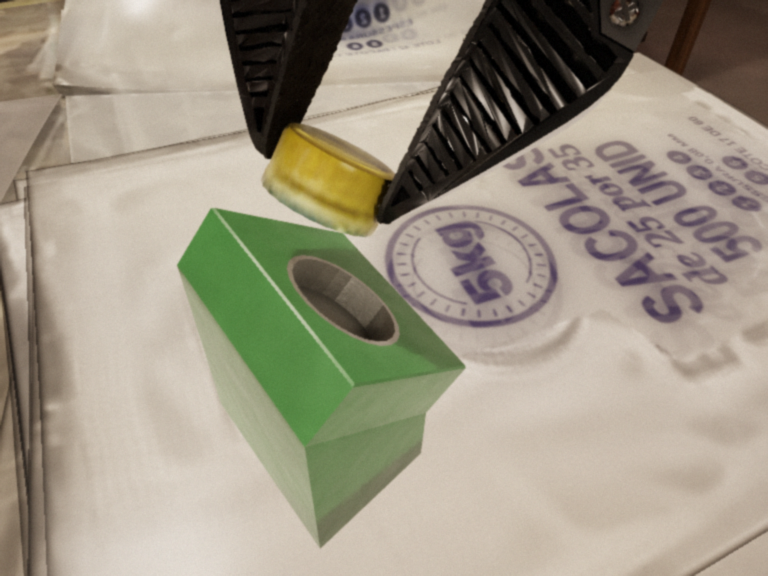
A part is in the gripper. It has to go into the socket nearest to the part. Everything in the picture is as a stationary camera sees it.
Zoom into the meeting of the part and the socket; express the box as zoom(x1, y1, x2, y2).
zoom(80, 40, 460, 420)
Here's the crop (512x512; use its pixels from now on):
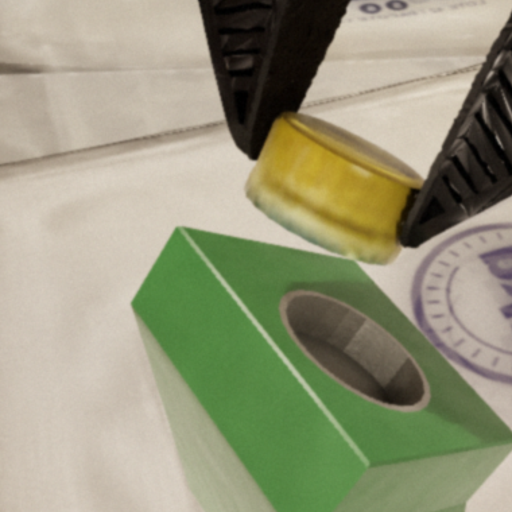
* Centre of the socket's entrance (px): (357, 348)
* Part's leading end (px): (322, 222)
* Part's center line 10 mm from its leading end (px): (347, 169)
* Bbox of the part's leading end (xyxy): [242, 181, 397, 266]
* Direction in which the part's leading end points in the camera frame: [-0.45, 0.83, 0.33]
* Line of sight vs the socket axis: 67 deg
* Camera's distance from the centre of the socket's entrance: 13.8 cm
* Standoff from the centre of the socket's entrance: 15 mm
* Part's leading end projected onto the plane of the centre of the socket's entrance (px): (278, 288)
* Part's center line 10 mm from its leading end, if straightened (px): (355, 174)
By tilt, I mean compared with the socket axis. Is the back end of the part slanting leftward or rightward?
It slants leftward.
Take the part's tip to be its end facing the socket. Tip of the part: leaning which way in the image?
Right
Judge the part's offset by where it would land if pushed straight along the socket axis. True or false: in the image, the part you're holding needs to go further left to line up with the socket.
False
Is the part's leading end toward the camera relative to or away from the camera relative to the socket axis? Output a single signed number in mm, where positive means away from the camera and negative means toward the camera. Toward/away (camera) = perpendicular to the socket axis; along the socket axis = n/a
1
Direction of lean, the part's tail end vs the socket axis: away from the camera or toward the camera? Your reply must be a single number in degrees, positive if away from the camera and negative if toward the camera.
2
